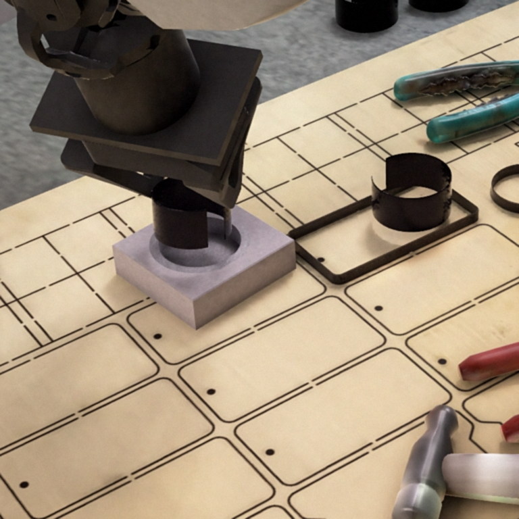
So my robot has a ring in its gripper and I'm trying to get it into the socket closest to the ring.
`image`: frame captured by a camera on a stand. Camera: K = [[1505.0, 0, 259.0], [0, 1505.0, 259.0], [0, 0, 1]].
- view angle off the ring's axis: 60°
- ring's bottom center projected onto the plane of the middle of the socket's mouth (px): (194, 243)
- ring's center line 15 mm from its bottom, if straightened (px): (190, 207)
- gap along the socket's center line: 10 mm

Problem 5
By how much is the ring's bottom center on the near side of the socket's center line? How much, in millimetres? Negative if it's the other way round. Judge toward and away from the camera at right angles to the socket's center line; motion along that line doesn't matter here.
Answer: +1

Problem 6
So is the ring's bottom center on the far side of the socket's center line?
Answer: no
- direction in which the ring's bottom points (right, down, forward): [0.01, 0.86, 0.52]

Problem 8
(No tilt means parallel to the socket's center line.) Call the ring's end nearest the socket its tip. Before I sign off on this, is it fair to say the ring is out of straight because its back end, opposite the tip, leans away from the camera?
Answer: Yes
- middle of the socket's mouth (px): (199, 241)
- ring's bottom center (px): (192, 229)

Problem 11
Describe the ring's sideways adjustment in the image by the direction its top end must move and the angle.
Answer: Left, 3°

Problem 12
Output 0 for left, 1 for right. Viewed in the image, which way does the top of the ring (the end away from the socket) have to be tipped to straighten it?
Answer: 0
